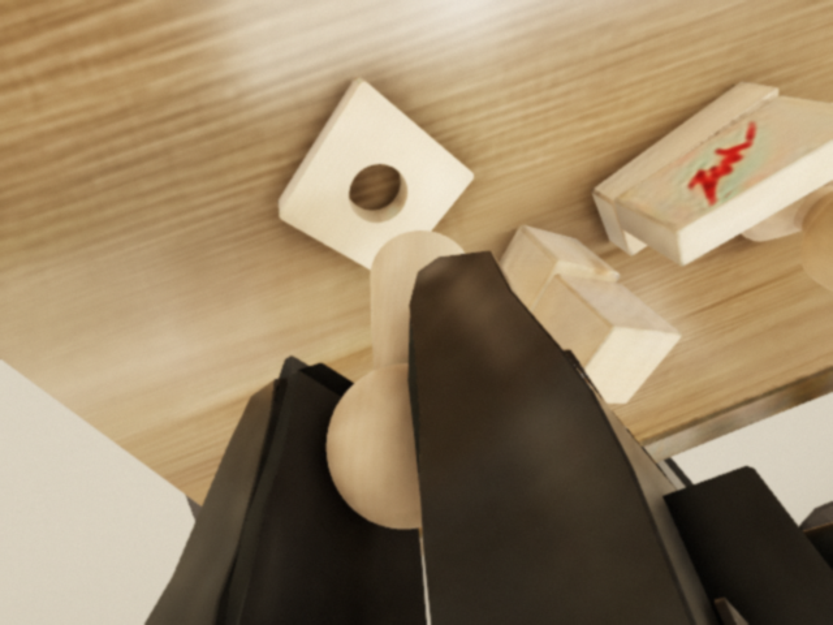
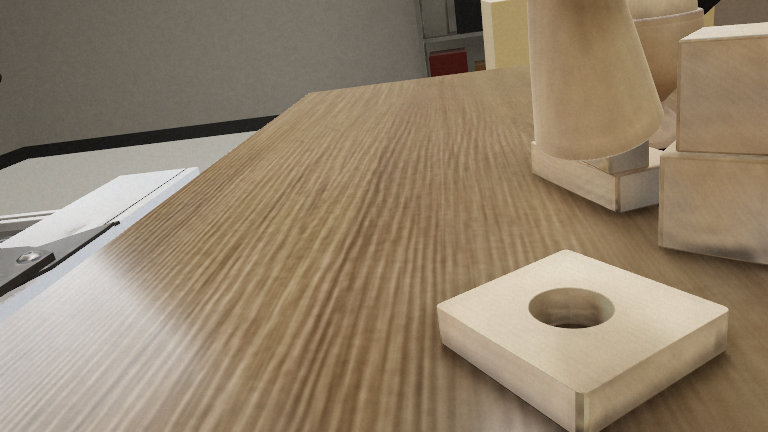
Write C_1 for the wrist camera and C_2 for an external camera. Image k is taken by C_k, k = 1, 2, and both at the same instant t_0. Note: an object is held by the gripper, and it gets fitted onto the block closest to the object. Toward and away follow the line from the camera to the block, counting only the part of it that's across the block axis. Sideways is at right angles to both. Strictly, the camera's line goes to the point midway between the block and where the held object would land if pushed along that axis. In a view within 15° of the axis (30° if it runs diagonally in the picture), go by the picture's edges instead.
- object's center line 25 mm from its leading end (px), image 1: (415, 336)
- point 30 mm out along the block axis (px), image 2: (568, 177)
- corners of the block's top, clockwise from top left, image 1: (362, 78), (476, 175), (390, 281), (275, 218)
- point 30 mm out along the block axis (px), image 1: (400, 241)
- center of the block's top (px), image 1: (379, 196)

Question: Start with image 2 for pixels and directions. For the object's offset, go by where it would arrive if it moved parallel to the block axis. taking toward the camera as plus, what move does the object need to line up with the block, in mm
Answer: +2.4 mm

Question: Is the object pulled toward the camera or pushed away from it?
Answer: pushed

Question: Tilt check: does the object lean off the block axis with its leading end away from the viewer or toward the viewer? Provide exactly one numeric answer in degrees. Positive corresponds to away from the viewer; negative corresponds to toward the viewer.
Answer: 17

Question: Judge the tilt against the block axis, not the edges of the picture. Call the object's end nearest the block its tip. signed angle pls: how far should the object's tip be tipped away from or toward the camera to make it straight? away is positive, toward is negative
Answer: -17°
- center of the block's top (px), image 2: (572, 306)
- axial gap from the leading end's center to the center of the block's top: 39.7 mm
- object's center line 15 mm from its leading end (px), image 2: (583, 57)

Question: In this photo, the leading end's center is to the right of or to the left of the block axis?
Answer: right

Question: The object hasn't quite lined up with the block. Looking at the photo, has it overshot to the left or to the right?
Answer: It has overshot to the right.
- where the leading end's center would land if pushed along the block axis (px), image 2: (599, 302)
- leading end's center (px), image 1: (421, 279)
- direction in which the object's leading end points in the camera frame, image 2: [0.35, 0.77, 0.53]
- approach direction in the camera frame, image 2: [0.14, 0.93, 0.34]
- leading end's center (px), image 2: (596, 126)

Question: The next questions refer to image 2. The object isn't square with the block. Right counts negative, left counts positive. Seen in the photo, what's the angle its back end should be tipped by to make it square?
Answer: -8°
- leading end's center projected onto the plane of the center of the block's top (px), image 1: (388, 212)

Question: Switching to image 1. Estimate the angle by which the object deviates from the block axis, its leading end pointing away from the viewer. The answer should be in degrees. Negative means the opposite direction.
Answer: 14

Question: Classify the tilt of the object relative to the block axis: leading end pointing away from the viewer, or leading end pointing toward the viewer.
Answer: away

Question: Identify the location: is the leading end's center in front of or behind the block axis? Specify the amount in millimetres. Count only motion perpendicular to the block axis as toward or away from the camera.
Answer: 6.2 mm behind

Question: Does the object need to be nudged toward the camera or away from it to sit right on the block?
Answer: Toward it
